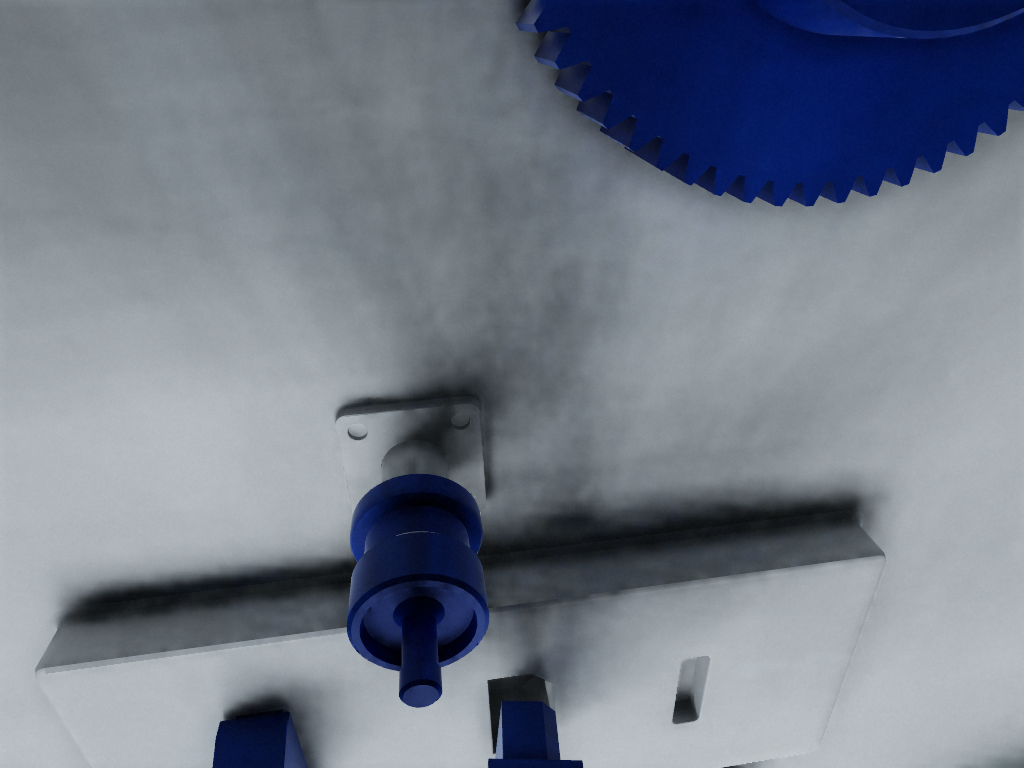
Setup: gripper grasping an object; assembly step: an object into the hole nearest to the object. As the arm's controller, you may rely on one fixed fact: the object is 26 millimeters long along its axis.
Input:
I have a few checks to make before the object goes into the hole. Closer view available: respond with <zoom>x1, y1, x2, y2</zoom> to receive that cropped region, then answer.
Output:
<zoom>490, 628, 630, 768</zoom>
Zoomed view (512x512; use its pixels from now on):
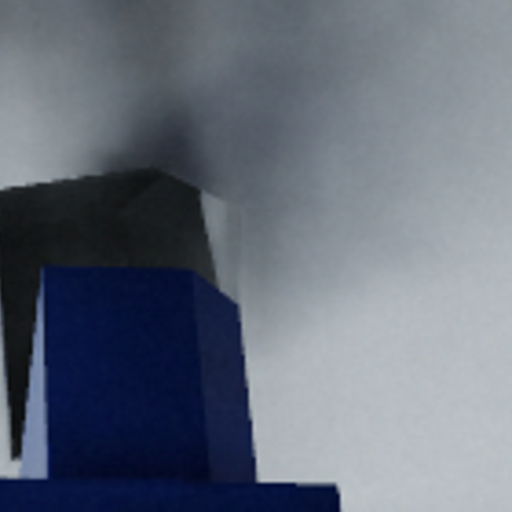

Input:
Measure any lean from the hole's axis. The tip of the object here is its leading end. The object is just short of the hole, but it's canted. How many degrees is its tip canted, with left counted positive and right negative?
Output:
-6°

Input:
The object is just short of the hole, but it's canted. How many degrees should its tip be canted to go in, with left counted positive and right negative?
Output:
+6°

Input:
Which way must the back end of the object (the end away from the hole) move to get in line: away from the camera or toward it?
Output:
Away from the camera

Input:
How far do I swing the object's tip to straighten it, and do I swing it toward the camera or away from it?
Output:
5°, toward the camera
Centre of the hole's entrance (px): [112, 314]
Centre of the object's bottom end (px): [124, 407]
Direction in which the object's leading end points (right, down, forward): [-0.03, -0.43, 0.90]
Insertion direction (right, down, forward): [-0.14, -0.49, 0.86]
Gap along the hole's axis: 4 mm
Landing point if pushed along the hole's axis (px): [111, 323]
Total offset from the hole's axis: 1 mm
